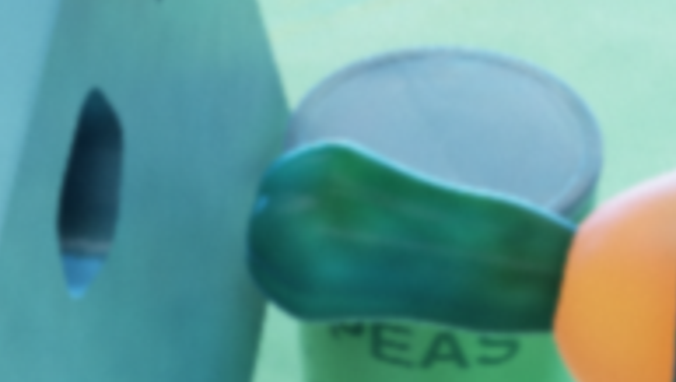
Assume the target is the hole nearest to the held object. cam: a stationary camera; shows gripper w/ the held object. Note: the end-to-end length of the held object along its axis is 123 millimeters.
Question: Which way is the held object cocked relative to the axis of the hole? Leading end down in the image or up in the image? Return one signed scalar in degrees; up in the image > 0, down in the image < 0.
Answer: 4
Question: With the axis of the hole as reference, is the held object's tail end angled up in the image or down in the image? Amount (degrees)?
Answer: 4° down
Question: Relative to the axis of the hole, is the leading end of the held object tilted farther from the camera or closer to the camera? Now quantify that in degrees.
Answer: 2° closer
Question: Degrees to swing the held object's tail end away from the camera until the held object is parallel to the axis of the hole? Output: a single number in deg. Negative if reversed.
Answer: -2
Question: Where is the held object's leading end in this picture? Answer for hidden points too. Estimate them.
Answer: (255, 217)
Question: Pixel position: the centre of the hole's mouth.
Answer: (92, 190)
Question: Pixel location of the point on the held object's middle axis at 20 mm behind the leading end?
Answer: (459, 257)
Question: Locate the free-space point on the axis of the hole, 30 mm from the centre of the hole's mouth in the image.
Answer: (390, 227)
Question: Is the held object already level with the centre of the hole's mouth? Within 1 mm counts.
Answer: no
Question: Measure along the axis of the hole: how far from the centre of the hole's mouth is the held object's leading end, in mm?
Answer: 16.9 mm
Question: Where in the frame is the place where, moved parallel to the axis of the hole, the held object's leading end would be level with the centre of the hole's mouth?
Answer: (90, 197)
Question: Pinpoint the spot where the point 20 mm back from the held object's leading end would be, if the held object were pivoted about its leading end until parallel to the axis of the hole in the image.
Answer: (461, 243)
